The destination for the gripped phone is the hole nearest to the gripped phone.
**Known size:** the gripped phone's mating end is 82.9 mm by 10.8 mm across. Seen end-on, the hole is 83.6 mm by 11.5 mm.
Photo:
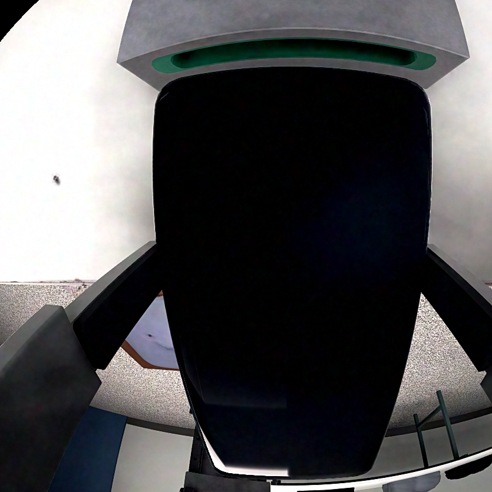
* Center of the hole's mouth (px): (293, 48)
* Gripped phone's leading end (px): (292, 68)
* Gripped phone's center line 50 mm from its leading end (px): (291, 234)
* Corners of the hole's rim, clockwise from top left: (165, 57), (421, 53), (409, 67), (178, 70)
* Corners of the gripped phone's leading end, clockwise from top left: (166, 76), (420, 77), (409, 87), (177, 86)
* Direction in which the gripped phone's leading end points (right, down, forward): [0.01, -0.95, -0.31]
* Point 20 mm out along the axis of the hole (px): (293, 98)
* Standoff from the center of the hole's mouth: 13 mm
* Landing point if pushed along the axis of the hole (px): (292, 35)
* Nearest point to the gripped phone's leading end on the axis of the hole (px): (293, 79)

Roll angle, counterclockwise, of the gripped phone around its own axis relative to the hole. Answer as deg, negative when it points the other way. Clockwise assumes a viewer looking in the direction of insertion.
-1

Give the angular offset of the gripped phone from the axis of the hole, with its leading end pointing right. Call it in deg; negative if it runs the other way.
1

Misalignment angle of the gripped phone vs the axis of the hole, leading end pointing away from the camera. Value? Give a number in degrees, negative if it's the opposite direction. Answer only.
-1

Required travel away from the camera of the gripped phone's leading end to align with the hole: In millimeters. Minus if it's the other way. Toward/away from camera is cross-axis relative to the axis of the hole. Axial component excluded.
8

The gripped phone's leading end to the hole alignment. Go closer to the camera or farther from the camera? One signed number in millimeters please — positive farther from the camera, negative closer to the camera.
8
